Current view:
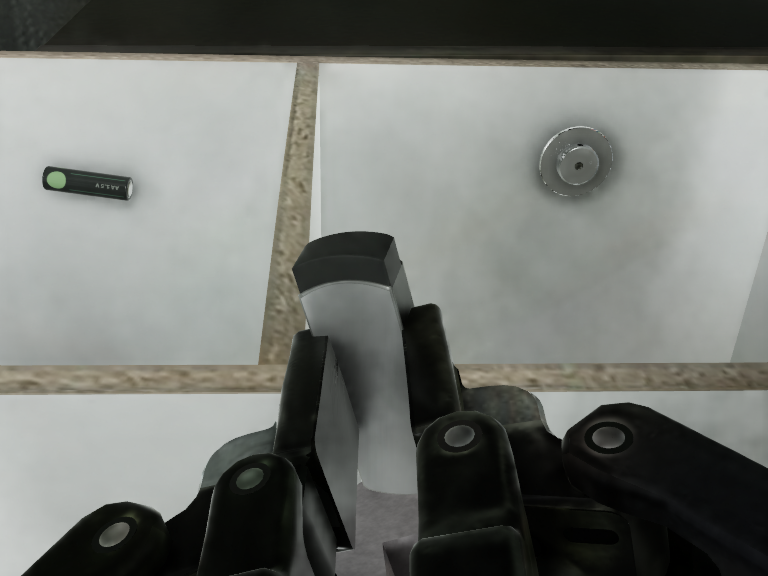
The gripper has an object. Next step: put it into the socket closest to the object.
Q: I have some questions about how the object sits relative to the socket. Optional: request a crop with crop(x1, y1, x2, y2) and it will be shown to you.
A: crop(240, 166, 650, 576)
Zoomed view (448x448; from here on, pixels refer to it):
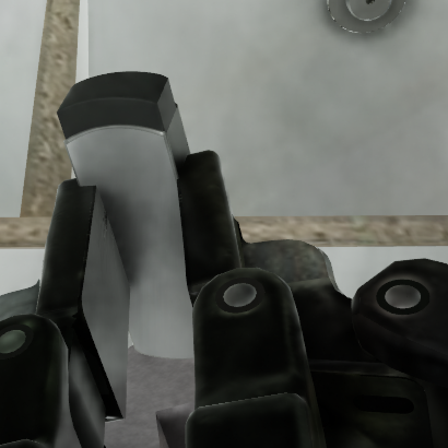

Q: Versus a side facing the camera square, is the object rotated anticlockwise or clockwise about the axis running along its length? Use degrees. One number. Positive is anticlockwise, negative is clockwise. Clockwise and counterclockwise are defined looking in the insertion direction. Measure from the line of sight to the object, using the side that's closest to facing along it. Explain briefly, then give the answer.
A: Across its leading end, its midline runs from [148, 342] to [226, 342]
Square to the camera, that would run from [148, 354] to [226, 330]
So it's rolled about 24° clockwise
Answer: -24

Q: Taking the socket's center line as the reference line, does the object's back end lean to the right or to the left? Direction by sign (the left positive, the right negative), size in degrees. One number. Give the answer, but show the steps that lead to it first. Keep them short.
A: Leading end at [187, 342]
50 mm back along its center line: [117, 113]
If it were straight, that would be at [113, 116]
The difference has a component of 4.9 px to the right
At about 6.34 px/mm, that's 4.9 / 6.34 = 0.8 mm
Its back end leans asin(0.8 / 50) = 1° that way, so its leading end points to the left
Answer: -1

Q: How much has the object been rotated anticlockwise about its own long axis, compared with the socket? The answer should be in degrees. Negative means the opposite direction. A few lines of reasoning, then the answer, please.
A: Across its leading end, its midline runs from [148, 342] to [226, 342]
Matched to the socket, that would run from [147, 352] to [226, 332]
So it's rolled about 19° clockwise
Answer: -19

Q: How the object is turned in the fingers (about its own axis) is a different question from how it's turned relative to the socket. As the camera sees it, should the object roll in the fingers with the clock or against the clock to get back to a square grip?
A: against the clock

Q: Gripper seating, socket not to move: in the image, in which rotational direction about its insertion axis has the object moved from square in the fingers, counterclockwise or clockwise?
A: Clockwise

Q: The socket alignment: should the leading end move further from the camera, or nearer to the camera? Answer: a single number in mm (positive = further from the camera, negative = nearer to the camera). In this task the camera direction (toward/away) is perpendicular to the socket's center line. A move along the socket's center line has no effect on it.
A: 4.4

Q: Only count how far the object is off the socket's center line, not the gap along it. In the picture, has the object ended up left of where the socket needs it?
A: No
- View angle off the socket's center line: 42°
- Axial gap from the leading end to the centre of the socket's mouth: 25.7 mm
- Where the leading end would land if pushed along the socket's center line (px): [217, 434]
